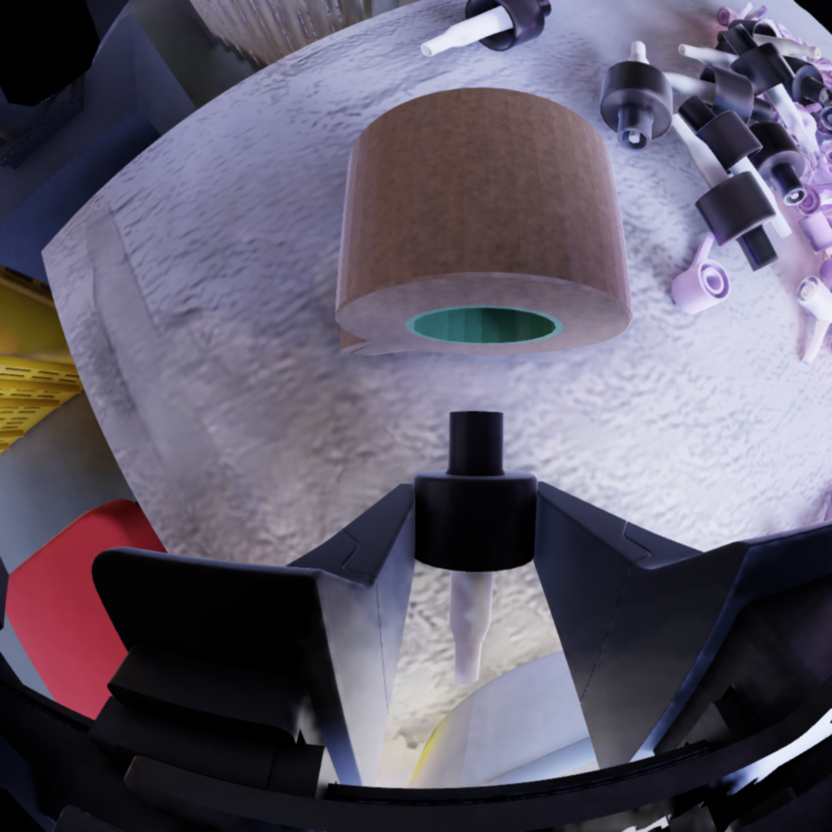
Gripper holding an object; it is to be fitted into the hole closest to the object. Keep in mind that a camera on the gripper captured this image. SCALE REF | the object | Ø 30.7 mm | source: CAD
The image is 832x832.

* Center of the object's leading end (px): (476, 413)
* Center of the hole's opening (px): (483, 328)
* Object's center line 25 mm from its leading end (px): (474, 514)
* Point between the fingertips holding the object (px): (463, 502)
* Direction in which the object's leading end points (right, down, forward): [0.02, -1.00, 0.05]
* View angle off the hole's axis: 76.0°
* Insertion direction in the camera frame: [0.02, -1.00, 0.03]
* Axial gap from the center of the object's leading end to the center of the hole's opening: 18.7 mm
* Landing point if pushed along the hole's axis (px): (477, 338)
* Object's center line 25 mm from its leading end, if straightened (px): (473, 513)
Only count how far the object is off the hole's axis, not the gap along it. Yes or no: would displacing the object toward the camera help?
Yes
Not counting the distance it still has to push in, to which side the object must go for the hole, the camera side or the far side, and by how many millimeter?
To the camera side, 10.2 mm.
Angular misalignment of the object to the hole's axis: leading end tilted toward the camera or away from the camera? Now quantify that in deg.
Away, 1.1°
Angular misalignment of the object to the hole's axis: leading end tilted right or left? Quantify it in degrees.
Left, 0.5°
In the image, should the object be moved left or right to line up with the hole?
Right
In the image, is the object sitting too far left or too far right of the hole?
Left
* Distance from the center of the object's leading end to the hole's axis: 10.3 mm
